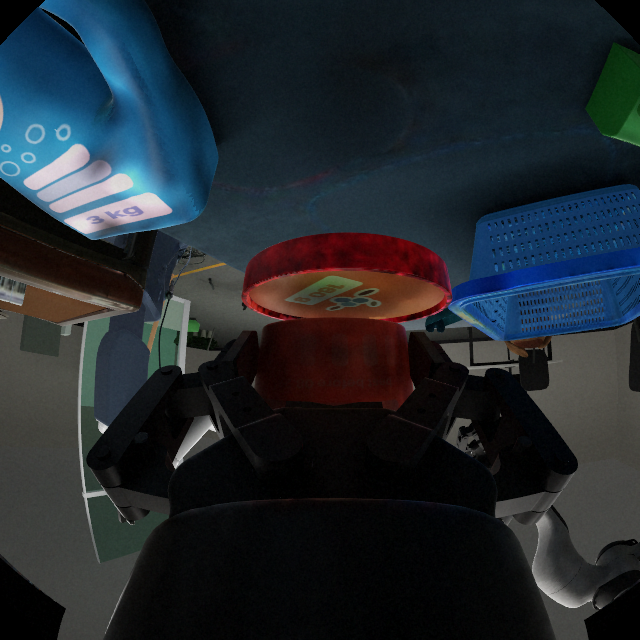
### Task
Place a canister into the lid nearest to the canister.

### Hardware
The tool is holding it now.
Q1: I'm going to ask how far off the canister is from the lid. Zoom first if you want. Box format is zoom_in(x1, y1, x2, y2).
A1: zoom_in(190, 100, 550, 460)
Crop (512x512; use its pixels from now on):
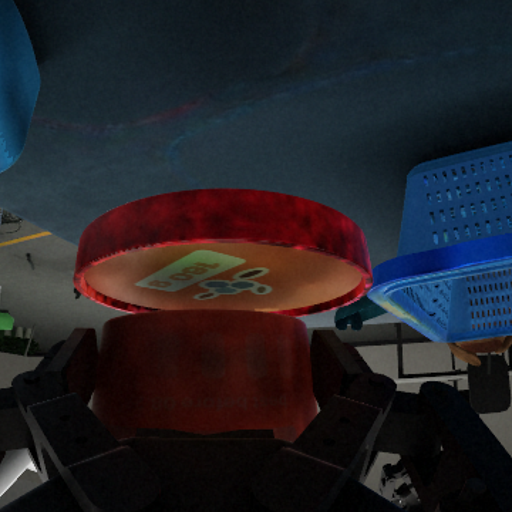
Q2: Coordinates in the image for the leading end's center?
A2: (204, 326)
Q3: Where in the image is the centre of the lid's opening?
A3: (223, 294)
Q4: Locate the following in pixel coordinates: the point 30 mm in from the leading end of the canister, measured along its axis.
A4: (204, 399)
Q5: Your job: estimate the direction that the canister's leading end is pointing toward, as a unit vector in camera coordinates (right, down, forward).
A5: [0.01, -0.98, 0.17]
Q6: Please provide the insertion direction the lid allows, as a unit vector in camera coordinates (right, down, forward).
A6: [0.02, -0.98, 0.20]
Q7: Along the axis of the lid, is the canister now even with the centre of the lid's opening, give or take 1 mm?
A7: No
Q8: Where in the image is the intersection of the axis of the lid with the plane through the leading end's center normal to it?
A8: (222, 321)
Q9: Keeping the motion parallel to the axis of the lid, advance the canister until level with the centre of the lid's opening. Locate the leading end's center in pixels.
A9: (204, 301)
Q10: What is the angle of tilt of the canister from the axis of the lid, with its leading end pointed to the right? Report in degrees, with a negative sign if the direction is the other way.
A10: -1
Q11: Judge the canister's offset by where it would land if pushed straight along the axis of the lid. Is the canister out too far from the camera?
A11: Yes
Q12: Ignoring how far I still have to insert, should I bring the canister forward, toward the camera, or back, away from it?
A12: I should bring it forward.
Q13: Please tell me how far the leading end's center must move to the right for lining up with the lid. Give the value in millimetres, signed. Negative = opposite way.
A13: 7.3
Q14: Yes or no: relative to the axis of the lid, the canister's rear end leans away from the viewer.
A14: Yes
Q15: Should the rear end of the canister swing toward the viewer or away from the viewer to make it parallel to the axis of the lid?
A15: Toward
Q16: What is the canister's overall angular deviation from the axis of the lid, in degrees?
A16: 2 degrees
